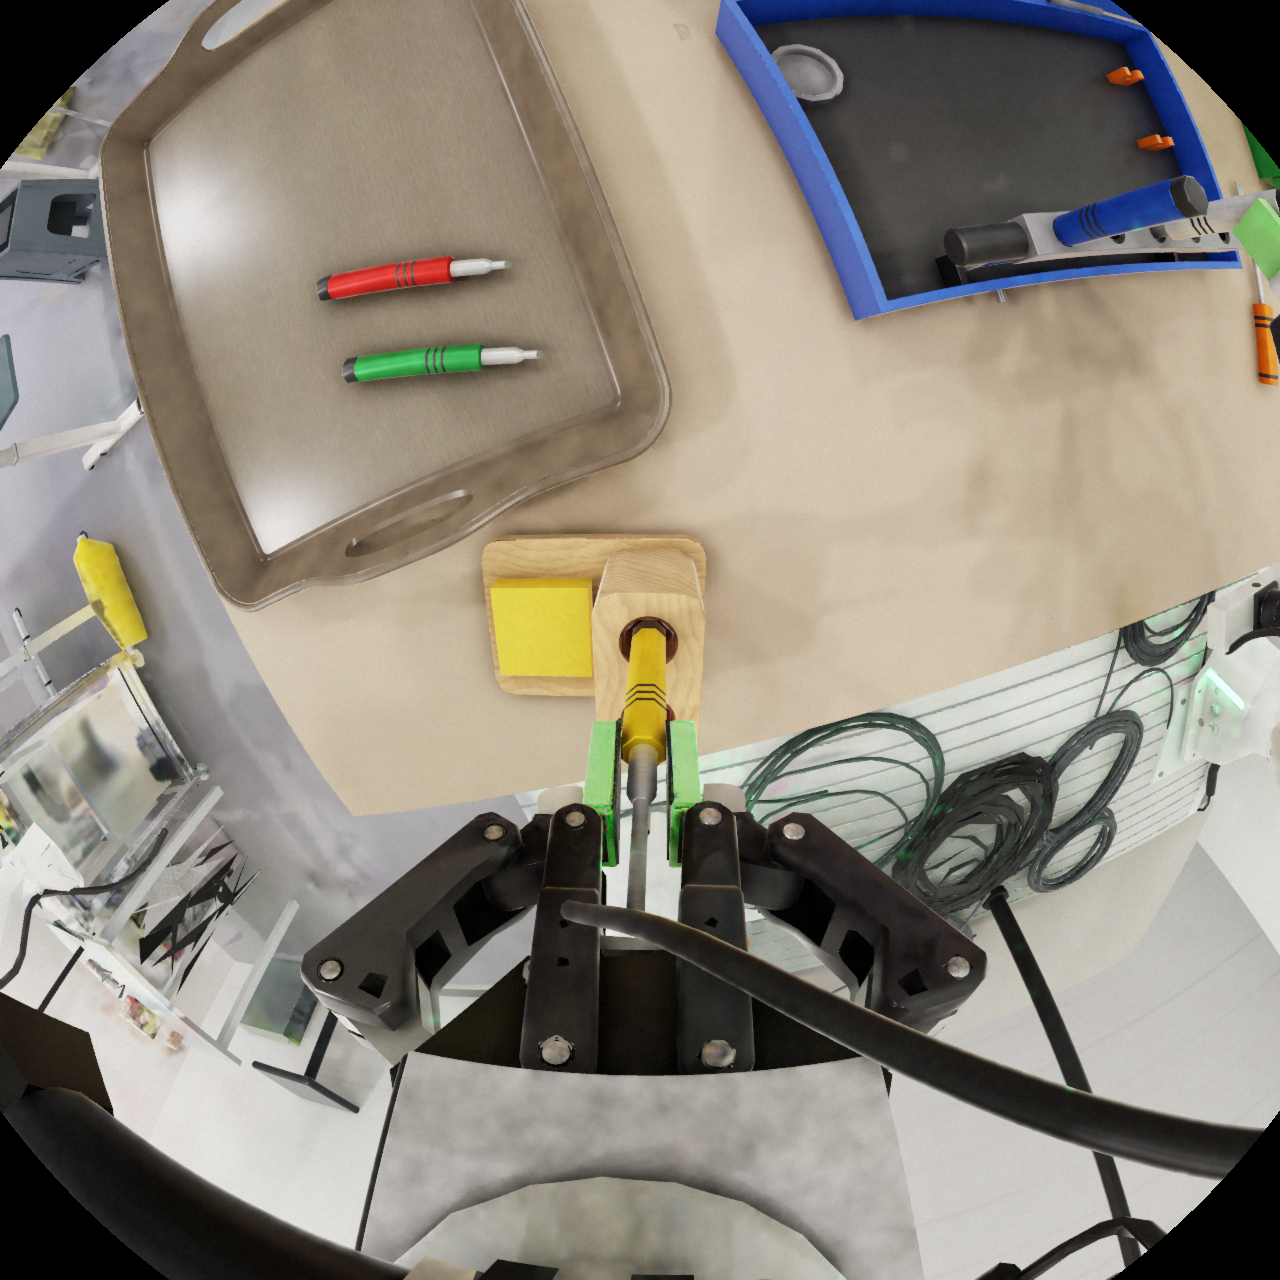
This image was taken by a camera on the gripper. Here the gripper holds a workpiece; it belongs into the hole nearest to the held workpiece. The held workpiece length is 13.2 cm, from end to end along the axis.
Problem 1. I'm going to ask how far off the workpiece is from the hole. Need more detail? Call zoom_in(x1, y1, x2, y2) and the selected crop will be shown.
zoom_in(580, 550, 730, 700)
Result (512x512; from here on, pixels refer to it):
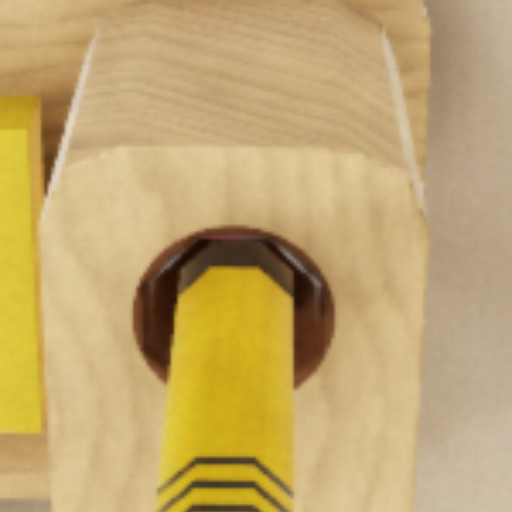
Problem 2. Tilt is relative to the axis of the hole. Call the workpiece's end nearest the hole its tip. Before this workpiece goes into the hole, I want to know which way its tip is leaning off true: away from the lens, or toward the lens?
Toward the lens
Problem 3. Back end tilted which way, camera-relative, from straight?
Away from the camera.
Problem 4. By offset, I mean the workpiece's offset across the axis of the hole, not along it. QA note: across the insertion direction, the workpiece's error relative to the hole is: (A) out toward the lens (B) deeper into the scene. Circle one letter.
A
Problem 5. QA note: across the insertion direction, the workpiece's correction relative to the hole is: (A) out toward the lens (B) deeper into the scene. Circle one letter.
B
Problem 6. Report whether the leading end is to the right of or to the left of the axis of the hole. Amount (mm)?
Right, 0.2 mm
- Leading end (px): [236, 287]
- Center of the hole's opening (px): [233, 319]
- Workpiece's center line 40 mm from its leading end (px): [227, 471]
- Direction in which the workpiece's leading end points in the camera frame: [0.04, -0.47, 0.88]
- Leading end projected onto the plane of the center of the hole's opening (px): [236, 279]
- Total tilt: 2°
